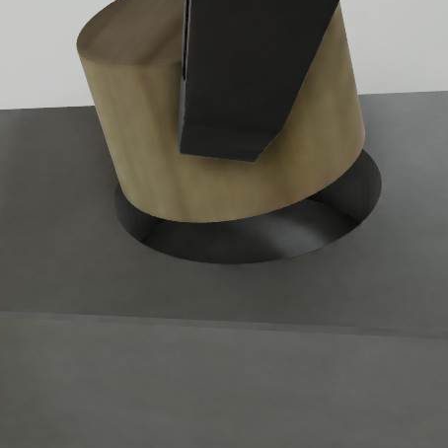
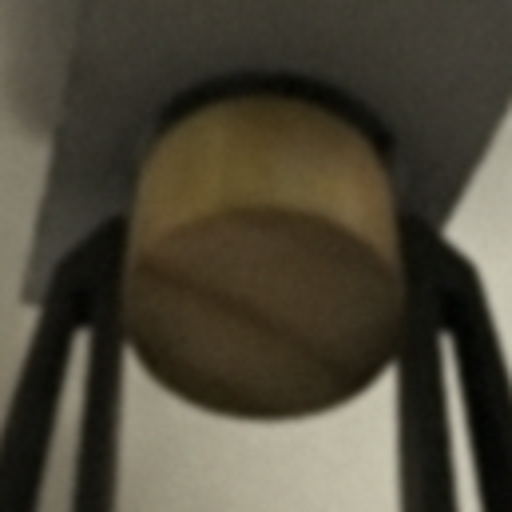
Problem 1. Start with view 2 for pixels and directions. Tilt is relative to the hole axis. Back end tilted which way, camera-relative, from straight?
Toward the camera.

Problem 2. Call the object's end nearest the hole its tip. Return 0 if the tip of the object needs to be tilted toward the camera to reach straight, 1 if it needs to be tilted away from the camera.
0

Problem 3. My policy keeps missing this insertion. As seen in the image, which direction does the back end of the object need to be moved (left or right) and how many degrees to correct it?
Left, 3 degrees
